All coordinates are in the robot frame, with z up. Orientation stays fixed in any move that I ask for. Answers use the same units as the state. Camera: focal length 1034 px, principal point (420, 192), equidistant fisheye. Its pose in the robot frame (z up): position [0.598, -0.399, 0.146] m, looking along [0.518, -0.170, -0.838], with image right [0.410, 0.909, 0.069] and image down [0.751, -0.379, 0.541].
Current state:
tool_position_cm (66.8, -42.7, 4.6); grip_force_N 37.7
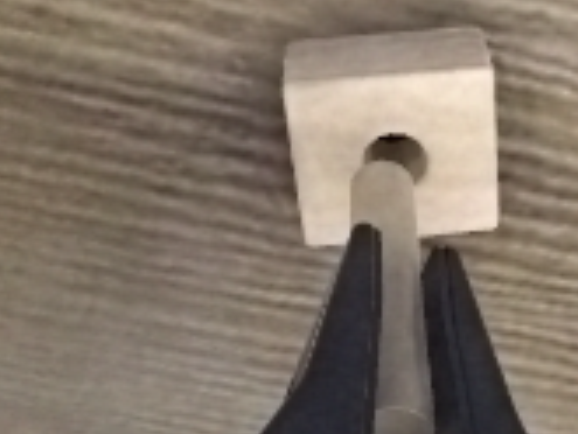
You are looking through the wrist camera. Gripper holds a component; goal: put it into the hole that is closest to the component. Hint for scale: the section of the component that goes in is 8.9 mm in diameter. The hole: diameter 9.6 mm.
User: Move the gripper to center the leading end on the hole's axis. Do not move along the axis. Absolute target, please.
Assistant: (67.1, -42.6, 4.6)
